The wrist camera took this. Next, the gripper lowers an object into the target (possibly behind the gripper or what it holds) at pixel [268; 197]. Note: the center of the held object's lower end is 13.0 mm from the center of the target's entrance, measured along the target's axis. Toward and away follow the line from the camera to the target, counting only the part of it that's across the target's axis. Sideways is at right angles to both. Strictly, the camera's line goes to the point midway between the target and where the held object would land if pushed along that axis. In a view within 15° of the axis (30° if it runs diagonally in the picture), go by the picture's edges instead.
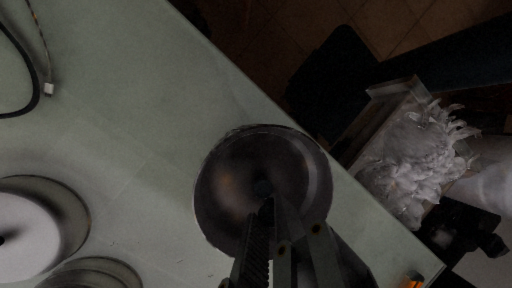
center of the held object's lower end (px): (271, 204)
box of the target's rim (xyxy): [195, 127, 332, 260]
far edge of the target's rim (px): (294, 250)
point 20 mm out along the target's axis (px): (273, 208)
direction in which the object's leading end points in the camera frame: [0.07, -0.25, 0.97]
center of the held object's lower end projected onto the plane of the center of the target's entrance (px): (267, 197)
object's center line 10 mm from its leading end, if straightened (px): (273, 209)
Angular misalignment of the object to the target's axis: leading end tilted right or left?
right
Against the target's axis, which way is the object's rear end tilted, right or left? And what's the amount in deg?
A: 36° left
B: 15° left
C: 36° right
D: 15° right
B
